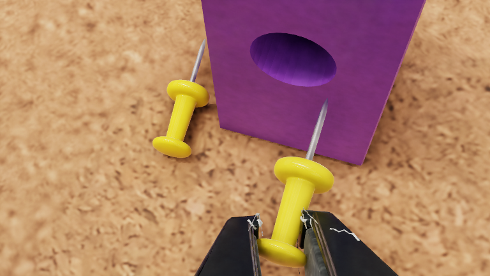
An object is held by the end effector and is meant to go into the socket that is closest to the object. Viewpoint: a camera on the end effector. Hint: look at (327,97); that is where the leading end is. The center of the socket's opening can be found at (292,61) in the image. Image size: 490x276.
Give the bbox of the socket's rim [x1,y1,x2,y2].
[249, 32, 336, 86]

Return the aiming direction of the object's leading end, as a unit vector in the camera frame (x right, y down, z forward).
[0.31, -0.86, 0.39]

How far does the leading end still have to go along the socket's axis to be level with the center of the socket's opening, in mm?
3.0 mm

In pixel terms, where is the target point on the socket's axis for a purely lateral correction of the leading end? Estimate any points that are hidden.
(286,78)

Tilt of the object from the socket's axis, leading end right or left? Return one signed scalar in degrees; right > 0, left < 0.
+1

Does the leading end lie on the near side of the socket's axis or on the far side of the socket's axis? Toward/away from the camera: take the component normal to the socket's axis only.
far side

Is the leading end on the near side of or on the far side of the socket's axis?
far side

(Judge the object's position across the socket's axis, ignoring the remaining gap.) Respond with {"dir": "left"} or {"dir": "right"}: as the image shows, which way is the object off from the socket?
{"dir": "right"}

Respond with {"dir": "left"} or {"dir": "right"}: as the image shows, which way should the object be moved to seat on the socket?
{"dir": "left"}
